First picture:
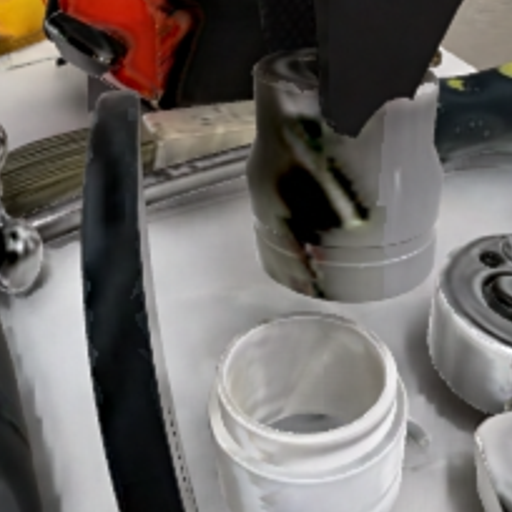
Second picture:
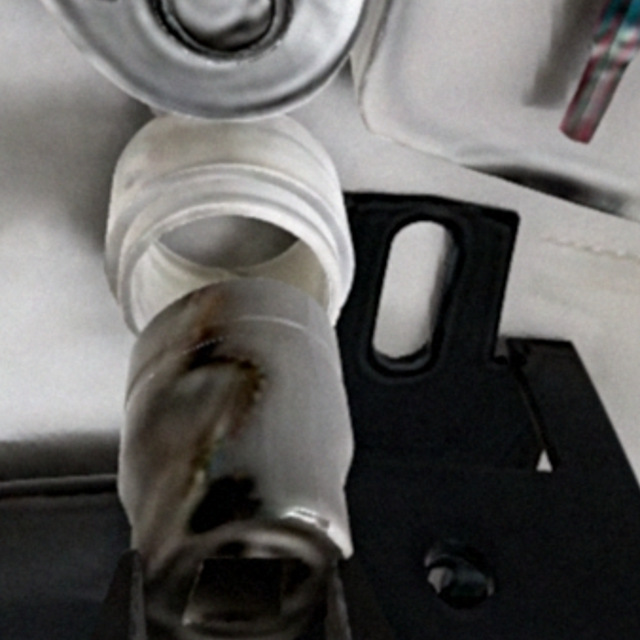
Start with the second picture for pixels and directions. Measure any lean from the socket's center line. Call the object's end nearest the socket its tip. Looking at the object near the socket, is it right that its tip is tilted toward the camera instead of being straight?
Yes

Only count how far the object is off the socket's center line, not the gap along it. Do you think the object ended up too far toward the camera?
Yes
